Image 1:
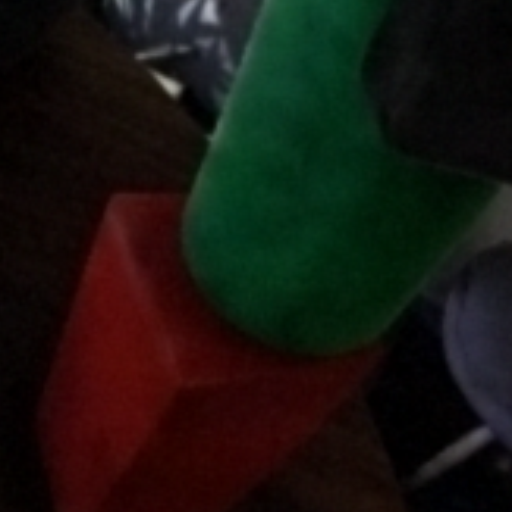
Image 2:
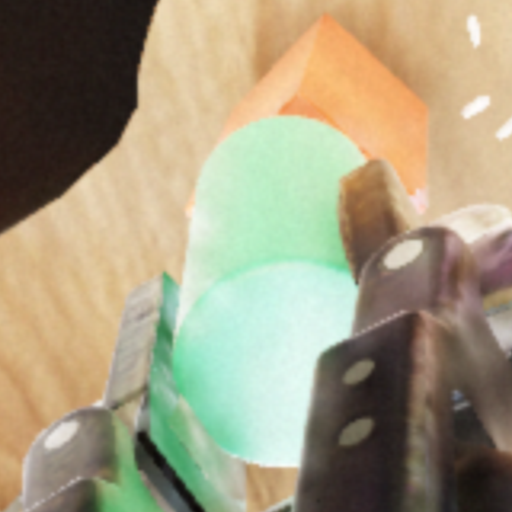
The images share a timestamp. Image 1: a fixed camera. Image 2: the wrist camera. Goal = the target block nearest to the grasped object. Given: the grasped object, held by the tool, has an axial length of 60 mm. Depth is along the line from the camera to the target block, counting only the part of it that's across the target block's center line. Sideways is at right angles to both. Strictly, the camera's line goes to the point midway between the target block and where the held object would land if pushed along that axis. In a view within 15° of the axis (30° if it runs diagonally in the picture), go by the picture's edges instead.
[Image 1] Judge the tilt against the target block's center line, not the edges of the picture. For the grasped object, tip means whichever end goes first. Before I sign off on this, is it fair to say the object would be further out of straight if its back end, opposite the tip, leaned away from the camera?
No
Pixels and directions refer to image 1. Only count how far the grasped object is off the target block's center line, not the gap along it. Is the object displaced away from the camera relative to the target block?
Yes
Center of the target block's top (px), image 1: (249, 272)
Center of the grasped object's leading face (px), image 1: (293, 254)
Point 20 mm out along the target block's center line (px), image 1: (321, 149)
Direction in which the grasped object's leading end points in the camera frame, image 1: [-0.15, 0.67, 0.72]
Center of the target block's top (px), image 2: (304, 210)
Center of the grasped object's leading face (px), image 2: (285, 199)
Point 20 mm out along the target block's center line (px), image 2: (293, 255)
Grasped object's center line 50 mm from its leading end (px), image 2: (293, 338)
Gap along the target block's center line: 4 mm
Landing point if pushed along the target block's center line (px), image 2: (287, 191)
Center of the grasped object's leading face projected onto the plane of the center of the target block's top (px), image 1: (280, 274)
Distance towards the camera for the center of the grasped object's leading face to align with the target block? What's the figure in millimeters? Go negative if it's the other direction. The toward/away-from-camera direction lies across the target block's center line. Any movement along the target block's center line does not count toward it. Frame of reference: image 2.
-3
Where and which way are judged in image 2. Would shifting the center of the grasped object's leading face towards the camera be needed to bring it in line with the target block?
No
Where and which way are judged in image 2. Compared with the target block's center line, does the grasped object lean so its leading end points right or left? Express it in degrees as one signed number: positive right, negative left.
-7
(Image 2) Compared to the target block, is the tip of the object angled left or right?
Left.
